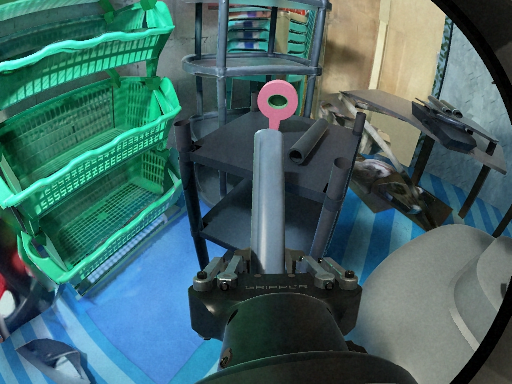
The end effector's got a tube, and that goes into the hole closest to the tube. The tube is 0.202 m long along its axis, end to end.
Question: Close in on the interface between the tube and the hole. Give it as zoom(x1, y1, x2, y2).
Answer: zoom(200, 80, 390, 270)
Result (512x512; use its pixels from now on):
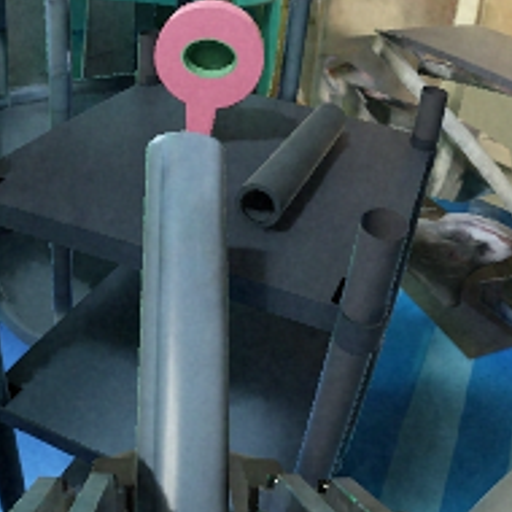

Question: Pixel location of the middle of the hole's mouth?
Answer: [209, 58]

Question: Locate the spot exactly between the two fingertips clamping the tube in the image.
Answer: [181, 457]

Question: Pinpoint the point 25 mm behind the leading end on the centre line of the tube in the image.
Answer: [185, 196]

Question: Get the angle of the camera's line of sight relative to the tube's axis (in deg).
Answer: 52

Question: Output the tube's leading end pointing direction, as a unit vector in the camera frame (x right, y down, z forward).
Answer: [0.03, -0.91, 0.41]

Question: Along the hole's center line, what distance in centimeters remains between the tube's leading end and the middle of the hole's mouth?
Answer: Hard to tell from nearly end-on: probably 14.9 to 19.4 cm. A look from the side would help.

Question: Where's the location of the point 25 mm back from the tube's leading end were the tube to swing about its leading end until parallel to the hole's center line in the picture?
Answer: [179, 172]

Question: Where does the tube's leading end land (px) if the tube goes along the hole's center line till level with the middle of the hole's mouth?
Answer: [209, 54]

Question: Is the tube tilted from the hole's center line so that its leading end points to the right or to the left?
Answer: Left

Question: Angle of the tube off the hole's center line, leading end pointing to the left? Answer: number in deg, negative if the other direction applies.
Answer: +5

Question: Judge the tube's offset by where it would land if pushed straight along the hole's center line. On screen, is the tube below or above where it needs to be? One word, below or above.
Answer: above

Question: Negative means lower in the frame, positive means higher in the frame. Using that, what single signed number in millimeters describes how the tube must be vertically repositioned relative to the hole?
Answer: -3 mm

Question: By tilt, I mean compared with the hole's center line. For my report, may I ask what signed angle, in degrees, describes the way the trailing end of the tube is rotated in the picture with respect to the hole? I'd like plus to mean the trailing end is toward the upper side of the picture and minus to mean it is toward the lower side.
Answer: -29°

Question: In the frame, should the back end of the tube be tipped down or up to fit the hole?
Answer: up
